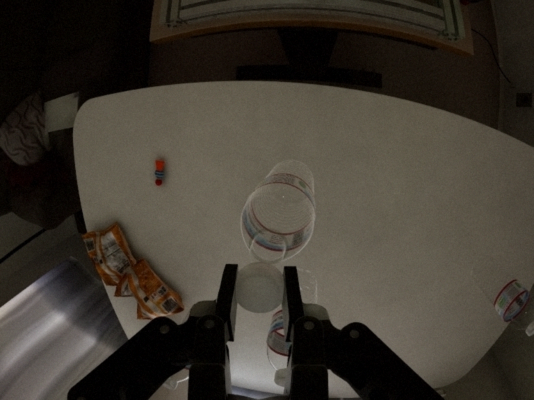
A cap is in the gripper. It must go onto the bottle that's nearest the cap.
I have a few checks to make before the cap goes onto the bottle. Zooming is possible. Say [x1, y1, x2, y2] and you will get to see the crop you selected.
[200, 210, 320, 330]
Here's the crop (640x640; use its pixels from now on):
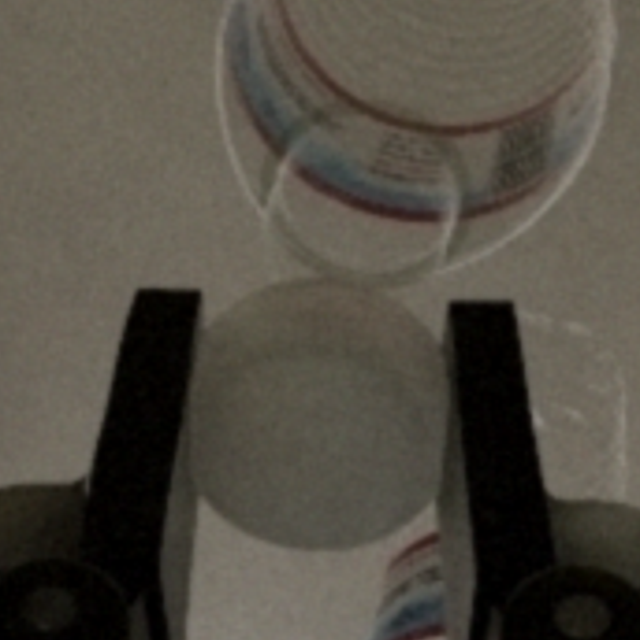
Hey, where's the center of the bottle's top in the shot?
(352, 239)
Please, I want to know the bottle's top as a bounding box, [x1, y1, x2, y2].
[261, 158, 445, 315]
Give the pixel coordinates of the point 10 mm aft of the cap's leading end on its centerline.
(318, 440)
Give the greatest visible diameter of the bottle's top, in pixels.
185
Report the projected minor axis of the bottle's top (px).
153
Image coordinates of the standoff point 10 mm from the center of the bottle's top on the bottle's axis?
(337, 285)
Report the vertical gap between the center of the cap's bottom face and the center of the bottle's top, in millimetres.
22.9
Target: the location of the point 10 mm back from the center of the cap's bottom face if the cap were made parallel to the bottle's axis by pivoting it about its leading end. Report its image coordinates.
(299, 456)
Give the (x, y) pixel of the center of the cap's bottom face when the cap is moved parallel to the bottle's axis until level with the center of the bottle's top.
(354, 280)
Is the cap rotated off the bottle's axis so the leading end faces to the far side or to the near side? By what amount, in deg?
15° to the far side
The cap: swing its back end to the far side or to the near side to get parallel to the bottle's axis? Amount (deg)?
15° to the far side
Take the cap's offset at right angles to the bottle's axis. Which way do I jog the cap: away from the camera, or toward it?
toward
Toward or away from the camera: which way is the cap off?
Away from the camera
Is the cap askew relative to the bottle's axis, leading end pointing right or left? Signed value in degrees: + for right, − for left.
-7
